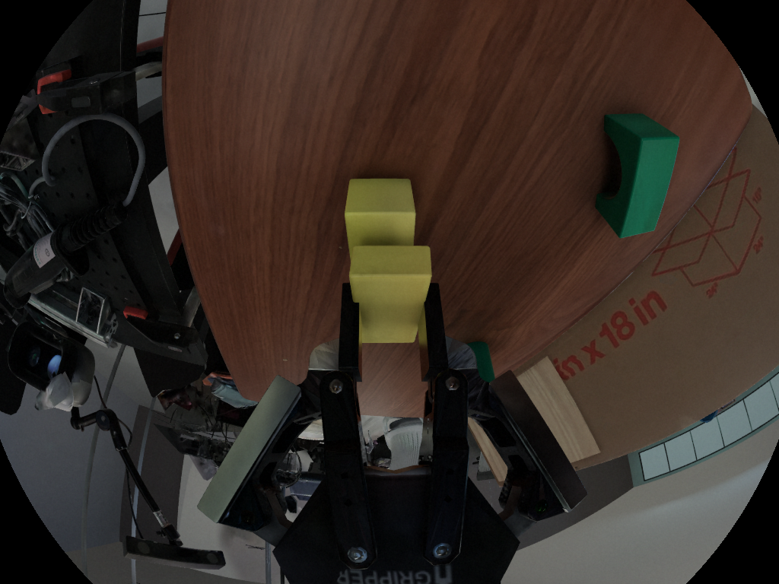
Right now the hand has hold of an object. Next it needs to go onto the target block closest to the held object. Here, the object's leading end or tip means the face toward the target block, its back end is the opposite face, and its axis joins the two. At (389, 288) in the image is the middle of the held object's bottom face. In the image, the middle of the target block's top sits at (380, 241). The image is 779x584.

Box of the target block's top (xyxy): [343, 212, 417, 265]
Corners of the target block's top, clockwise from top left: (343, 213), (417, 212), (412, 265), (349, 265)
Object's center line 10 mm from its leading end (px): (390, 307)
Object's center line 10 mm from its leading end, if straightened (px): (390, 306)
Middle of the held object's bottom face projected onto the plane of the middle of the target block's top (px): (388, 273)
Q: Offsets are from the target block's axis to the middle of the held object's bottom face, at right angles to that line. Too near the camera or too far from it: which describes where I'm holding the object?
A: Too far from it.
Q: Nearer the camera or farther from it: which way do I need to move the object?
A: Nearer the camera.
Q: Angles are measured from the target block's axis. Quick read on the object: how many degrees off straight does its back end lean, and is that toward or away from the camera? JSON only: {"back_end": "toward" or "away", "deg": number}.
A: {"back_end": "away", "deg": 7}
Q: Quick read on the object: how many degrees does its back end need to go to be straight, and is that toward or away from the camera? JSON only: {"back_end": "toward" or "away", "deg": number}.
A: {"back_end": "toward", "deg": 7}
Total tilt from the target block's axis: 7°
